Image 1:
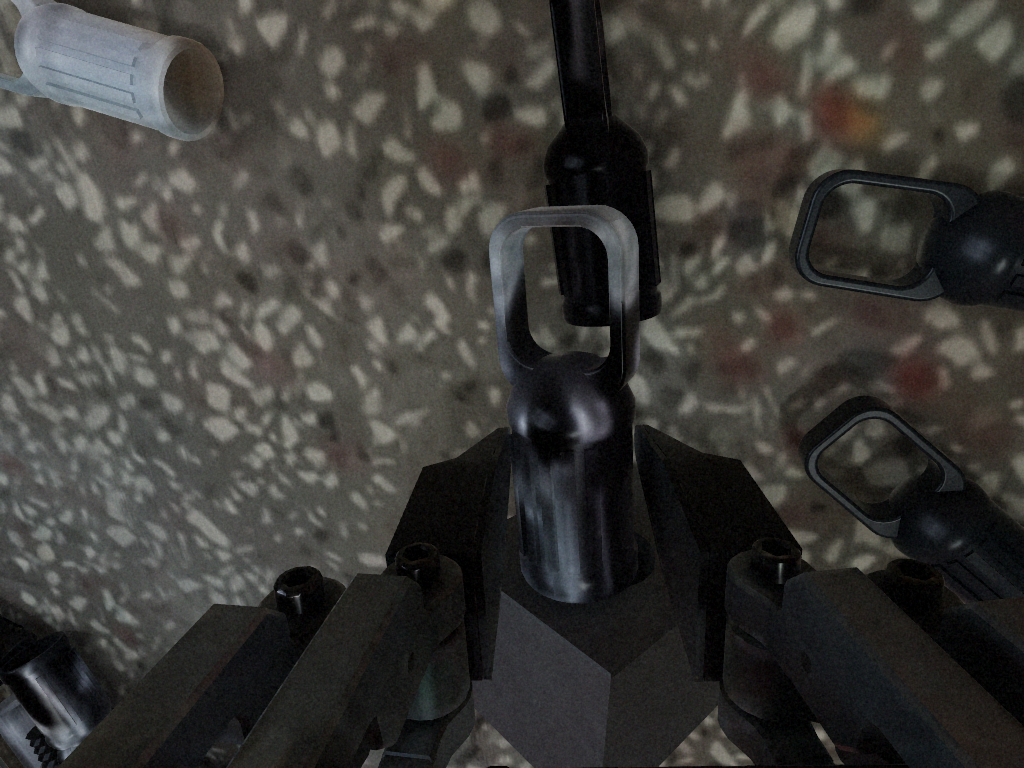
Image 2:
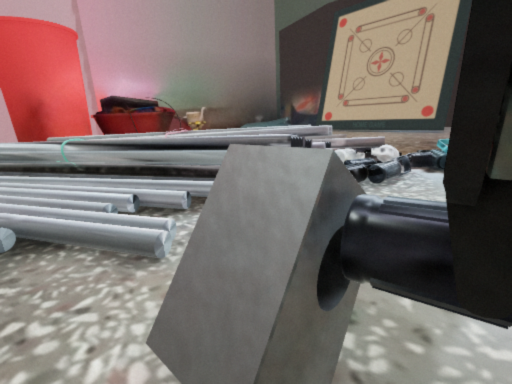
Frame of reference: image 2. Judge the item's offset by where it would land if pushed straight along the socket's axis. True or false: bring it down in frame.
True
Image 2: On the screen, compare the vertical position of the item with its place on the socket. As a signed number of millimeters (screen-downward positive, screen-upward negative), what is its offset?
-11 mm
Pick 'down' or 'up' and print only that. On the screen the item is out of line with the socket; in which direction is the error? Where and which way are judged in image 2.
up
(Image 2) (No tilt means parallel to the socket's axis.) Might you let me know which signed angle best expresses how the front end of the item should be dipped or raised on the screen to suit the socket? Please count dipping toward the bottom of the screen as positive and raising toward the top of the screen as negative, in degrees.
-4°
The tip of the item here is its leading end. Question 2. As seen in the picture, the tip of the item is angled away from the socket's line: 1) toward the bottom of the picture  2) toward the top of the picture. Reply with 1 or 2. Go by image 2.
1
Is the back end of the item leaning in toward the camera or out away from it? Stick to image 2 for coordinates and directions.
away
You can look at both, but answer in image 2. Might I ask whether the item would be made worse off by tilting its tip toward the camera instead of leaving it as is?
Yes
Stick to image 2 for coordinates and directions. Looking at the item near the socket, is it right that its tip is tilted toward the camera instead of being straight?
Yes
